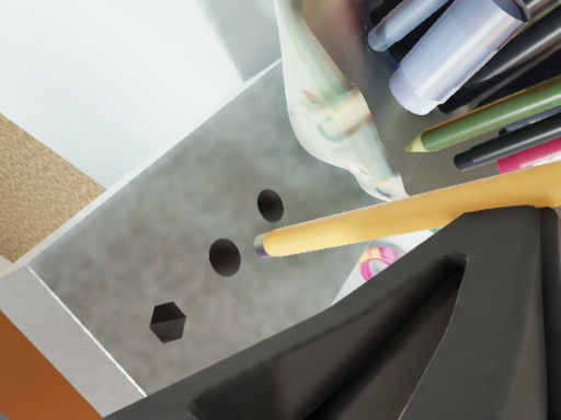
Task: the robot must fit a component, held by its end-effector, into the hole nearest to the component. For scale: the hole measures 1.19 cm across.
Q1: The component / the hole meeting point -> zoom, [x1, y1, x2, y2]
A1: [180, 130, 380, 330]
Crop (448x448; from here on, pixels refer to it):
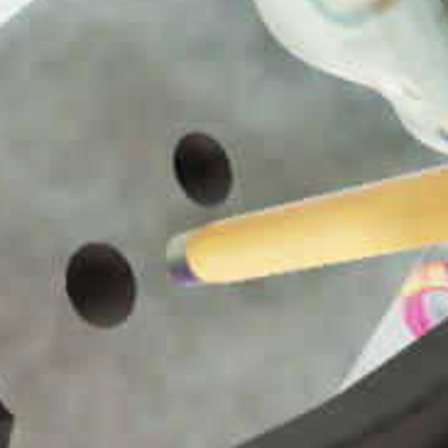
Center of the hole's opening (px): [101, 285]
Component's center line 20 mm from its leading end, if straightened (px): [292, 224]
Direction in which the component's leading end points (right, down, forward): [-0.63, 0.18, 0.76]
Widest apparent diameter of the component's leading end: 53 px
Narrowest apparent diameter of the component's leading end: 41 px
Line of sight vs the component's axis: 38°
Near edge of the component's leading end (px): [160, 266]
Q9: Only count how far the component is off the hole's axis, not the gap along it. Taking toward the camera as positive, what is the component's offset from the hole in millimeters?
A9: 1 mm
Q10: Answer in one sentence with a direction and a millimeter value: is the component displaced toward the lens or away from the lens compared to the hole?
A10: It is displaced 1 mm toward the lens.
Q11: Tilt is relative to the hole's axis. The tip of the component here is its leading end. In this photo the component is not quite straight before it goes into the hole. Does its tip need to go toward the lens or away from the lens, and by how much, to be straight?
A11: Toward the lens, 5°
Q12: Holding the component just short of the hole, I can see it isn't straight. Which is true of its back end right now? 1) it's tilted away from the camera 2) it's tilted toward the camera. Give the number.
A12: 2
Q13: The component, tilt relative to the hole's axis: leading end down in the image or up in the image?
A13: Up
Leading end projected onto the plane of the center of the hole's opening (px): [97, 287]
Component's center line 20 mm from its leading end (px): [286, 237]
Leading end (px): [180, 260]
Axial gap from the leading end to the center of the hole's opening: 18 mm
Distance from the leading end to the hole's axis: 1 mm
